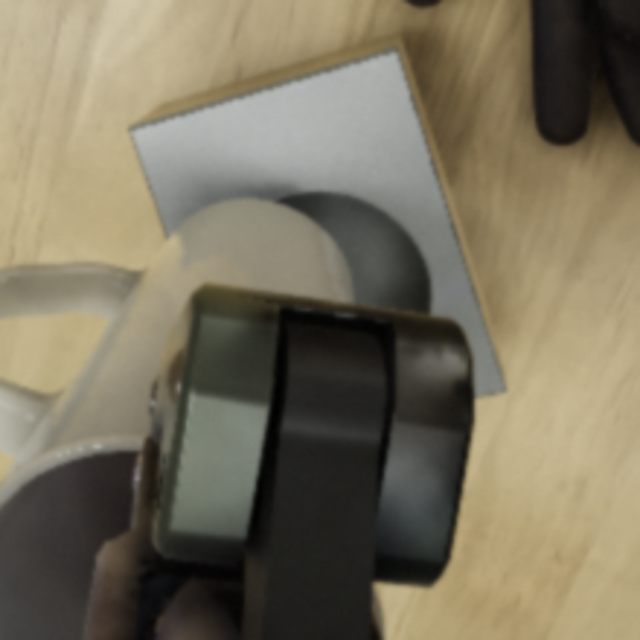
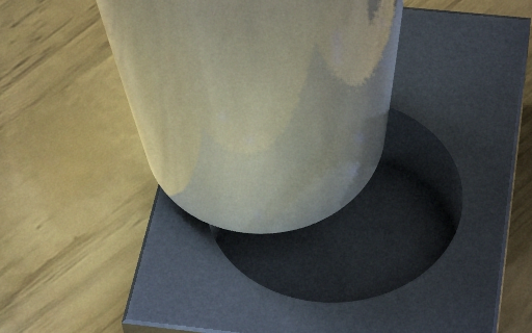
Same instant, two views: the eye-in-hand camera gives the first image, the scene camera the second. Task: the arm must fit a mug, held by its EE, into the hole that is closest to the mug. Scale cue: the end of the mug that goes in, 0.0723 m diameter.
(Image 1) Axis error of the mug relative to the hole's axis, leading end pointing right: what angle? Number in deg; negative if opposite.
-4

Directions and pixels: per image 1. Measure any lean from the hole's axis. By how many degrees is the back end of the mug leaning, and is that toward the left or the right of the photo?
4°, toward the right.

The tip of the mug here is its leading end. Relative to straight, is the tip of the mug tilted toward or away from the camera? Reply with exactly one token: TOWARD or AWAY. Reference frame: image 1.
TOWARD

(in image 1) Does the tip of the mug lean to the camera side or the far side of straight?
It leans to the camera side, by 4°.

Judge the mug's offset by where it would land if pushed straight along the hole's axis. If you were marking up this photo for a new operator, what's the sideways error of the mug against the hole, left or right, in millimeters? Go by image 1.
Left, 24 mm
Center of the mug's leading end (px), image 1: (253, 288)
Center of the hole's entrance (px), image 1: (325, 291)
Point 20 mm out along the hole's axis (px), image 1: (319, 317)
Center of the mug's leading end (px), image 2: (264, 133)
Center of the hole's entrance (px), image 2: (333, 195)
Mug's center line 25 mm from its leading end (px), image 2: (260, 82)
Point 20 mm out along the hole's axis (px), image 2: (332, 151)
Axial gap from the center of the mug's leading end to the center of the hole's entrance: 1.1 cm
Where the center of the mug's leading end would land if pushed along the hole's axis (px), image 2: (266, 157)
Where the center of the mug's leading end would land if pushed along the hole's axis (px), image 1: (259, 275)

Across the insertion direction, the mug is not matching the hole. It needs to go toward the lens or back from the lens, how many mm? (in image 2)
Toward the lens, 15 mm.

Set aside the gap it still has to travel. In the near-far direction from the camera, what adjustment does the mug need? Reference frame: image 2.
Move it nearer the camera.
